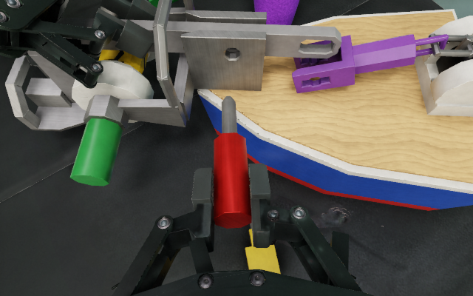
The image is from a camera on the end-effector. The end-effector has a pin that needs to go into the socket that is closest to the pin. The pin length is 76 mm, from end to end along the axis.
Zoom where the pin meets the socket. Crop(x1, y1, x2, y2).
crop(150, 20, 300, 170)
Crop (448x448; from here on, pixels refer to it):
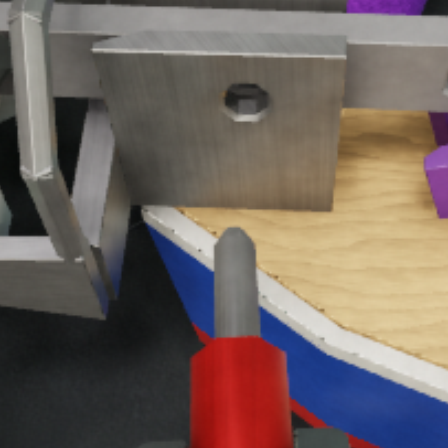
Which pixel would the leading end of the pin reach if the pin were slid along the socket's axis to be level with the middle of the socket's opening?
[245, 110]
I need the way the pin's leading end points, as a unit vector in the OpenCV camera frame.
[-0.04, -0.79, 0.61]
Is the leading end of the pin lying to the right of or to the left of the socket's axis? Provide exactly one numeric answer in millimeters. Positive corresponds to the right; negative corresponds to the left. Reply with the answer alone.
-0.1
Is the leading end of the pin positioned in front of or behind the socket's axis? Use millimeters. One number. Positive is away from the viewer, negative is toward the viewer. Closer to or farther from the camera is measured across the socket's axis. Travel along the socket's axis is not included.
2.3
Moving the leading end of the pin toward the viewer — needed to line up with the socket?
yes
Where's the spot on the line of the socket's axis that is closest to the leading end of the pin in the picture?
[235, 227]
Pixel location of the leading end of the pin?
[234, 233]
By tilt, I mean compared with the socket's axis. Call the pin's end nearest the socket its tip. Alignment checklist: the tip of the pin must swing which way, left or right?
right
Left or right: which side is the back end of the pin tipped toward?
Right
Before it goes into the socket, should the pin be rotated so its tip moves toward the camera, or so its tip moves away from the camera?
It should be rotated so its tip moves toward the camera.
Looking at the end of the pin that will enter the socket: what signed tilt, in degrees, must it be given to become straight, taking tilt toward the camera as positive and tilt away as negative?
14.3°
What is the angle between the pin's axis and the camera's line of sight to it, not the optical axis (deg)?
42.5°
